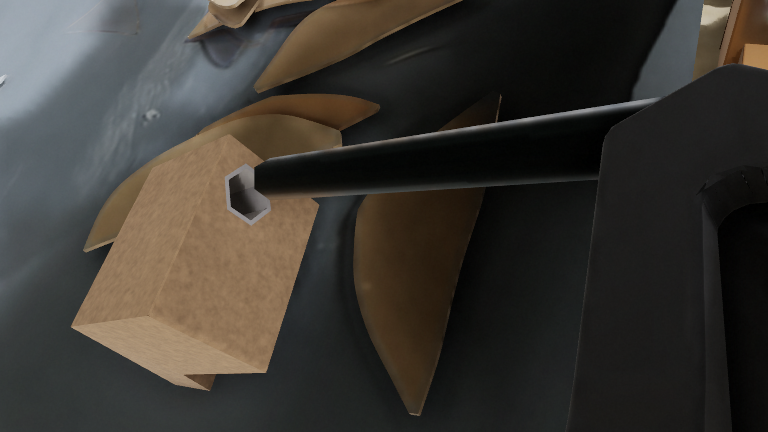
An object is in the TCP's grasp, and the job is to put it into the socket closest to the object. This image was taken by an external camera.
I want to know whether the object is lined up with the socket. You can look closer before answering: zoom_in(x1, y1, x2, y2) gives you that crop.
zoom_in(150, 0, 440, 290)
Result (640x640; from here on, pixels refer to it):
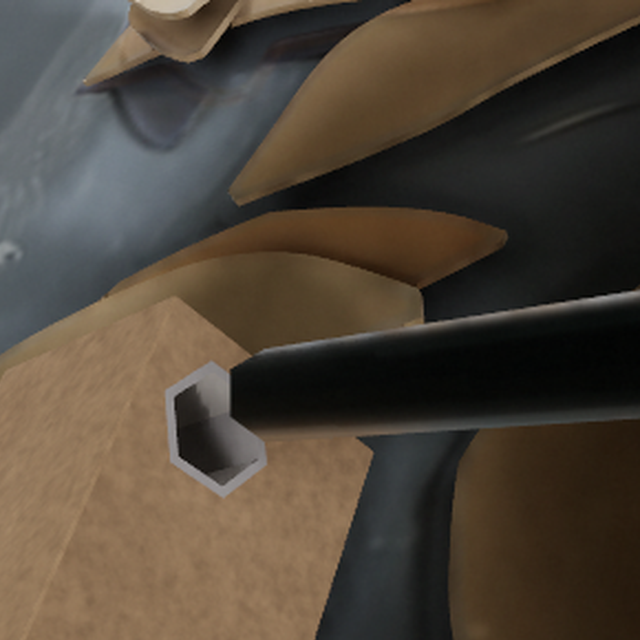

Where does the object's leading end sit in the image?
(261, 396)

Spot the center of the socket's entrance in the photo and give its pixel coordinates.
(217, 428)

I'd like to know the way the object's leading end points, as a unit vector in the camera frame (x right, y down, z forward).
[-0.71, 0.02, 0.71]

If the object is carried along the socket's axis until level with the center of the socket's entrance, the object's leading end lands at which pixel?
(179, 423)

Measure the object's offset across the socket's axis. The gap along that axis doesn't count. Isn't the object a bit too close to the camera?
Yes

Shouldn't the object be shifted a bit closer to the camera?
No

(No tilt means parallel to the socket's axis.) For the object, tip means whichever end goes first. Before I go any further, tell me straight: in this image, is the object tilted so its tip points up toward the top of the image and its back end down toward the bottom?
Yes

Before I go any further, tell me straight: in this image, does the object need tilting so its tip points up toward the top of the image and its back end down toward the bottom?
No

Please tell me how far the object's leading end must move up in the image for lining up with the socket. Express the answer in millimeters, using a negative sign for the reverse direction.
-1.7

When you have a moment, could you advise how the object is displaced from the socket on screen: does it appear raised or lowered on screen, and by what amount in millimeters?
Raised, 1.7 mm

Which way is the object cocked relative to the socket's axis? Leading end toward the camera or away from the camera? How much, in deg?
away, 9.2°
